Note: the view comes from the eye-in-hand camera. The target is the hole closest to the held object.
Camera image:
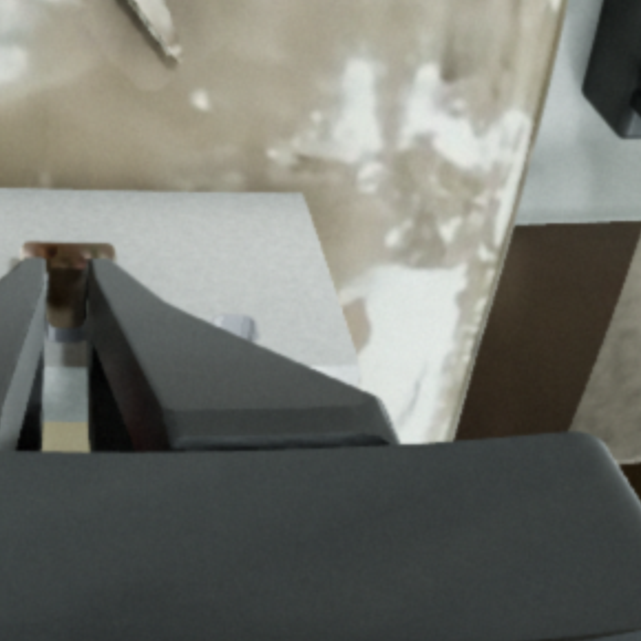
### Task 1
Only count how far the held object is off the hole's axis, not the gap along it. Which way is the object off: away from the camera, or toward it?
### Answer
toward

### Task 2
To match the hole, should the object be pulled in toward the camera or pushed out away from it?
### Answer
Pushed out

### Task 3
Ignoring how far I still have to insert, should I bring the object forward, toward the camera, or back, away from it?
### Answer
I should bring it back.

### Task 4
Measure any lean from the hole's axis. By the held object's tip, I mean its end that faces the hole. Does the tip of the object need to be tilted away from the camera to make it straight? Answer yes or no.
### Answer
no
